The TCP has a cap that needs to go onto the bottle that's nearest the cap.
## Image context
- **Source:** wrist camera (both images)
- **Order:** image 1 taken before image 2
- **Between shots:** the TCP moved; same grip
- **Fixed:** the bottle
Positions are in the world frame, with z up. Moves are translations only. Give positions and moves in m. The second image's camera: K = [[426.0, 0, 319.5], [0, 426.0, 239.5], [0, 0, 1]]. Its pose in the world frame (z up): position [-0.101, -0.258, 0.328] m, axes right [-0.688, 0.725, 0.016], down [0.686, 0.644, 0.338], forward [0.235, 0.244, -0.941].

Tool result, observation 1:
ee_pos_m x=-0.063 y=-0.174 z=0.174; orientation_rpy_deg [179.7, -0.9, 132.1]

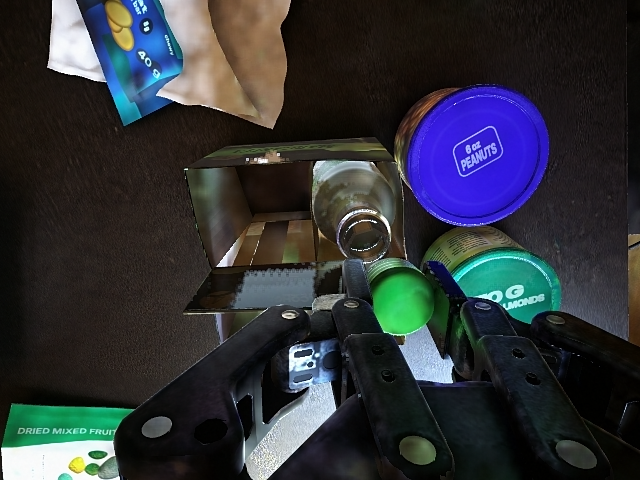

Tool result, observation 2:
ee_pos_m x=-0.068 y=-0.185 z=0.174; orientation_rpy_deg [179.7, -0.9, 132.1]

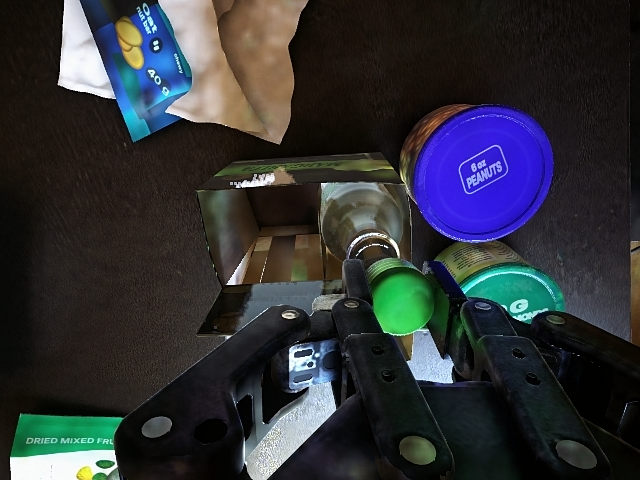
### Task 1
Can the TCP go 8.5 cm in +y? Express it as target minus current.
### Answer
x=0.000 y=0.085 z=0.000
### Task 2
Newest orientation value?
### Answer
[179.7, -0.9, 132.1]
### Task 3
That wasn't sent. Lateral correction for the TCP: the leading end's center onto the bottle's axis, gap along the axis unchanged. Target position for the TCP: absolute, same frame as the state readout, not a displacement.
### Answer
x=-0.065 y=-0.186 z=0.174
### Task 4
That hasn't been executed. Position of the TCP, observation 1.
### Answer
x=-0.063 y=-0.174 z=0.174
